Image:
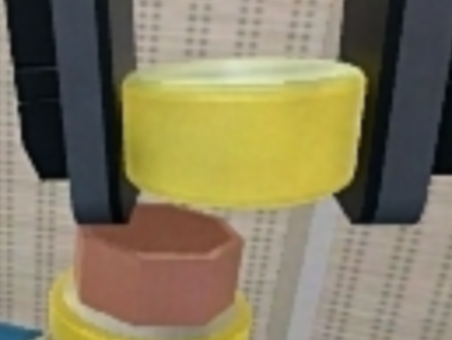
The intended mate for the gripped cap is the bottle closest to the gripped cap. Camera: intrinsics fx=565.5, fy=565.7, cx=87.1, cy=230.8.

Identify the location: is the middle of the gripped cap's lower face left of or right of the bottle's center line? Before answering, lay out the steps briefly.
Leading end at (233, 174), bottle at (157, 227)
Gap along the axis ≈ 8.8 mm
Pushed straight on, it lands at (224, 235)
Its miss has a component of 67.3 px right
Scale that way ≈ 7.17 px/mm
Offset = 67.3 / 7.17 = 9.4 mm
=> Right

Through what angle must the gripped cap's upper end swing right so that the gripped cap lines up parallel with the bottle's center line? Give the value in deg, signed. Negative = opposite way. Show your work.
Leading end at (233, 174)
10 mm back along its center line: (236, 99)
If it were straight, that would be at (245, 99)
The difference has a component of 8.7 px left
At about 8.02 px/mm, that's 8.7 / 8.02 = 1.1 mm
Its upper end leans asin(1.1 / 10) = 6° that way, so its leading end points right
=> +6
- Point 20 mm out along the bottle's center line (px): (173, 83)
